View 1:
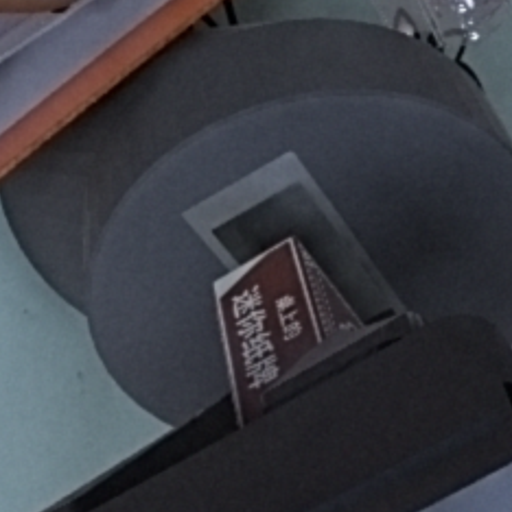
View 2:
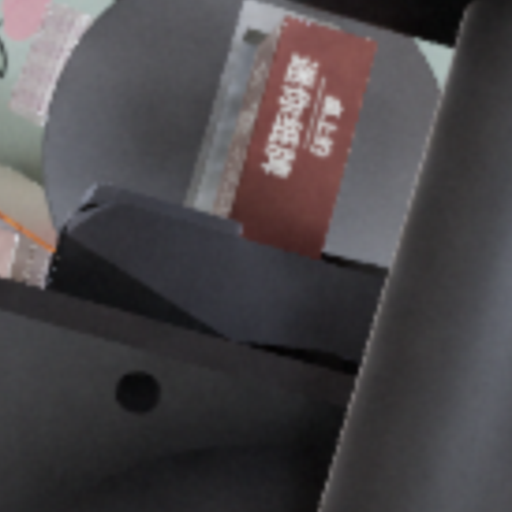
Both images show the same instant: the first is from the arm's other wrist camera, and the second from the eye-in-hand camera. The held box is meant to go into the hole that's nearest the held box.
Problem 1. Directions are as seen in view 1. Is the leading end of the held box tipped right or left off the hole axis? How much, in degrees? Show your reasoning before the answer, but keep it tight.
Leading end at x=328, y=350
10 mm back along its center line: x=338, y=383
If it were straight, that would be at x=337, y=384
The difference has a component of 0.6 px right
At about 4.94 px/mm, that's 0.6 / 4.94 = 0.1 mm
Its rear end leans asin(0.1 / 10) = 1° that way, so its leading end points left
=> Left, 1°

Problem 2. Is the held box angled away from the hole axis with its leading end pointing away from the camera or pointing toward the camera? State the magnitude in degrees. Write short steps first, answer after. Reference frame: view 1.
Leading end at x=328, y=350
10 mm back along its center line: x=338, y=383
If it were straight, that would be at x=337, y=384
The difference has a component of 1.1 px toward the camera
At about 3.31 px/mm, that's 1.1 / 3.31 = 0.3 mm
Its rear end leans asin(0.3 / 10) = 2° that way, so its leading end points away from the camera
=> Away, 2°

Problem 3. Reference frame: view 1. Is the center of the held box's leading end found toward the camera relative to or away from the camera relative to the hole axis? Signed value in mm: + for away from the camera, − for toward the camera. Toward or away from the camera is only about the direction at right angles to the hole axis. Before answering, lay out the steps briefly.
Leading end at x=328, y=350, hole at x=326, y=296
Gap along the axis ≈ 22.9 mm
Pushed straight in, it lands at x=309, y=279
Its miss has a component of 21.0 px toward the camera
Scale that way ≈ 3.25 px/mm
Offset = 21.0 / 3.25 = 6.5 mm
=> -6.5
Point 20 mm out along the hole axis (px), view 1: x=343, y=358
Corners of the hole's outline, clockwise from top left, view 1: x=210, y=230, x=299, y=180, x=425, y=354, x=347, y=393
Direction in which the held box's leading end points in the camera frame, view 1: [-0.10, -0.68, 0.72]
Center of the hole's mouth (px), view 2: x=253, y=154
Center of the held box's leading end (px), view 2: x=262, y=179
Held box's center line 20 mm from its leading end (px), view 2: x=274, y=179
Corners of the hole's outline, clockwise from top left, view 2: x=246, y=26, x=325, y=50, x=259, y=286, x=177, y=262
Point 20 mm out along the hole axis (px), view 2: x=265, y=150
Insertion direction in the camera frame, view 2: [-0.10, 0.12, 0.99]
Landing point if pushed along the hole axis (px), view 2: x=247, y=180
